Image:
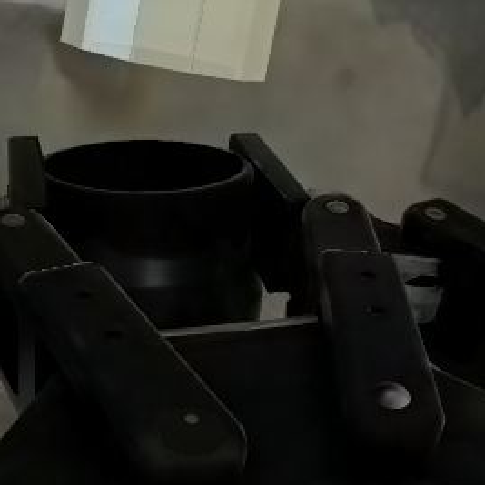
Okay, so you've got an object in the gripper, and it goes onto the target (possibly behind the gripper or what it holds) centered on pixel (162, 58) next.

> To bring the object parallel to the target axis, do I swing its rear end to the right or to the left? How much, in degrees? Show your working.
Leading end at (143,162)
30 mm back along its center line: (142,290)
If it were straight, that would be at (116,289)
The difference has a component of 26.6 px to the right
At about 4.45 px/mm, that's 26.6 / 4.45 = 6.0 mm
Its rear end leans asin(6.0 / 30) = 12° that way, so its leading end points to the left
So: Left, 12°
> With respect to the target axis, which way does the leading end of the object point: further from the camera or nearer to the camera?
Nearer
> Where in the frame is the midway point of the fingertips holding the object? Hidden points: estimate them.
(133,168)
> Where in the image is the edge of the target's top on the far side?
(164,51)
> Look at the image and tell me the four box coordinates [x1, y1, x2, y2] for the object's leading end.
[33, 138, 253, 194]
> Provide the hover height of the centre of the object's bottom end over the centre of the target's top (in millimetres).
23.0 mm
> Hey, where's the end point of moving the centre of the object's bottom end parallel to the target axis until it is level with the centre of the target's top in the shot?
(164,56)
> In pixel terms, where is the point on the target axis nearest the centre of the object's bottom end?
(140,169)
